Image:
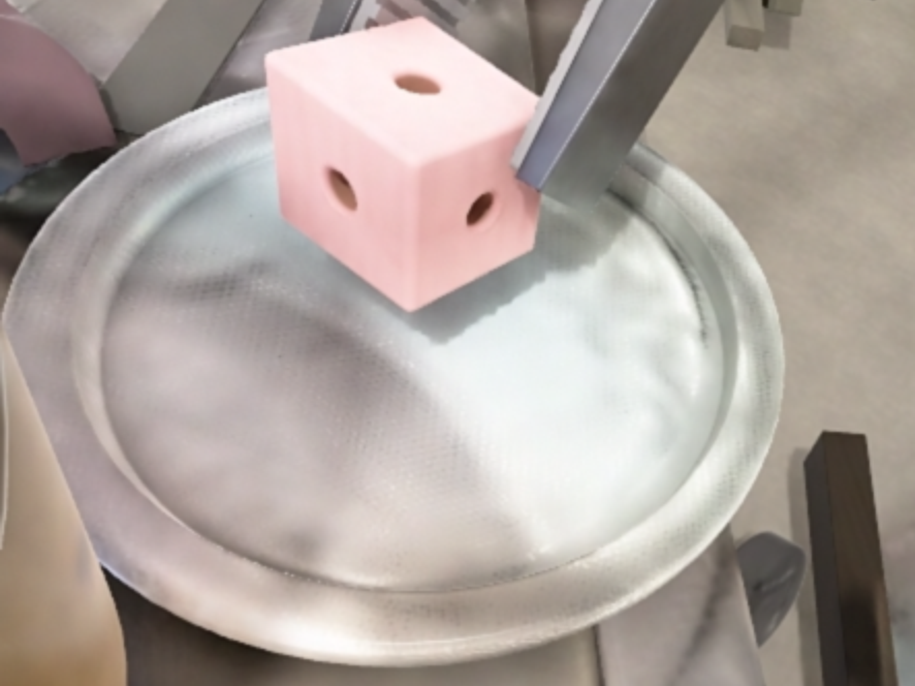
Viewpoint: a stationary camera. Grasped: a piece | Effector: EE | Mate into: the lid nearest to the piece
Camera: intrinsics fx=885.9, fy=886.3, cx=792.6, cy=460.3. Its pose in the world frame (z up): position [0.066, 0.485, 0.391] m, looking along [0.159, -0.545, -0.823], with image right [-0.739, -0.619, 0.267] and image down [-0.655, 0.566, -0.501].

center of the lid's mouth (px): [441, 306]
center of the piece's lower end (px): [413, 235]
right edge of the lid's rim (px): [730, 296]
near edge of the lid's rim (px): [473, 586]
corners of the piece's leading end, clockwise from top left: [277, 217], [417, 164], [535, 250], [408, 317]
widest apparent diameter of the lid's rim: 667 px
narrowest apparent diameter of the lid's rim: 489 px
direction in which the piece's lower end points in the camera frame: [-0.33, 0.62, 0.71]
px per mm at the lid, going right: 5.7
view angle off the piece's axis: 51.3°
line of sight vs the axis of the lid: 39.4°
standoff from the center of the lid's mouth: 12.6 mm
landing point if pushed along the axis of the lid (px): [419, 282]
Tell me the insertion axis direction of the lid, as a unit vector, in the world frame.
[0.00, 0.00, -1.00]
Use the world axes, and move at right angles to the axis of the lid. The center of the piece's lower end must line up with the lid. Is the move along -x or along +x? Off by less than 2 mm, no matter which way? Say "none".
-x
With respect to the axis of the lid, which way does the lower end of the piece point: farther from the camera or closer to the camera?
closer
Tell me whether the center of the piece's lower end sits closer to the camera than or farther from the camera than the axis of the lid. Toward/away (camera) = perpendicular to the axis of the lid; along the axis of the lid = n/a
farther
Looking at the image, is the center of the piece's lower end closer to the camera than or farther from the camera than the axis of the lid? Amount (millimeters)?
farther, 5.9 mm
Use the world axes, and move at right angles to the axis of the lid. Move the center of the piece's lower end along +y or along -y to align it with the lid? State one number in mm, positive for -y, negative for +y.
-0.4
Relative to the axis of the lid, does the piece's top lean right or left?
right
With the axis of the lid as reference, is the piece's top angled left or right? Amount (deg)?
right, 6.4°
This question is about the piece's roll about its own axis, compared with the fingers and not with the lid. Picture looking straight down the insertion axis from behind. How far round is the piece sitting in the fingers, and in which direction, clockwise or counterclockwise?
7.7° clockwise
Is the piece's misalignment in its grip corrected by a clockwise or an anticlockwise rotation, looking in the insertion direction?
Anticlockwise
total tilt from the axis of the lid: 9.9°
